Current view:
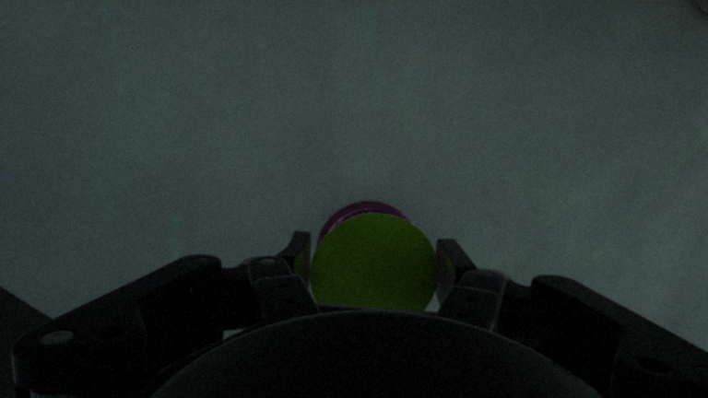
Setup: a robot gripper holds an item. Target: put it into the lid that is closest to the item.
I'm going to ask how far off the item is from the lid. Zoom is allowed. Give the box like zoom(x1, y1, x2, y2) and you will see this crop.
zoom(290, 190, 450, 350)
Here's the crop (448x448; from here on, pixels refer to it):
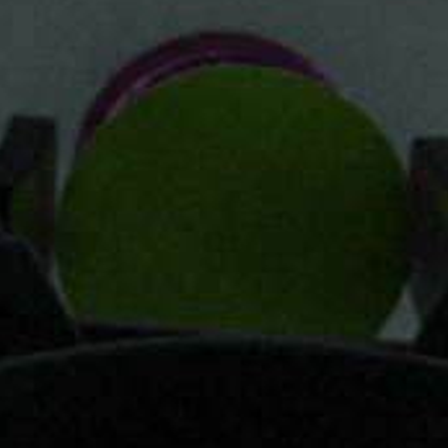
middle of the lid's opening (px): (217, 169)
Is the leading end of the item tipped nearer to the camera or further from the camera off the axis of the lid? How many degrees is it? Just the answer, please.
4° further
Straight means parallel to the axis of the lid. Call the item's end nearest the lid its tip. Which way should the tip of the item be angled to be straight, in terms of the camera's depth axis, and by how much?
Toward the camera, 4°
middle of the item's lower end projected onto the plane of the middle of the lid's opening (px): (221, 154)
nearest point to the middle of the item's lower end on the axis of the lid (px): (217, 182)
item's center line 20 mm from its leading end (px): (222, 195)
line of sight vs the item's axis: 13°
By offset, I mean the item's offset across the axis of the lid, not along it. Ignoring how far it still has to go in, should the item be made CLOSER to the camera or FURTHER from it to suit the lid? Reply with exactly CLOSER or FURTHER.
FURTHER
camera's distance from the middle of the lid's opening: 21.4 cm
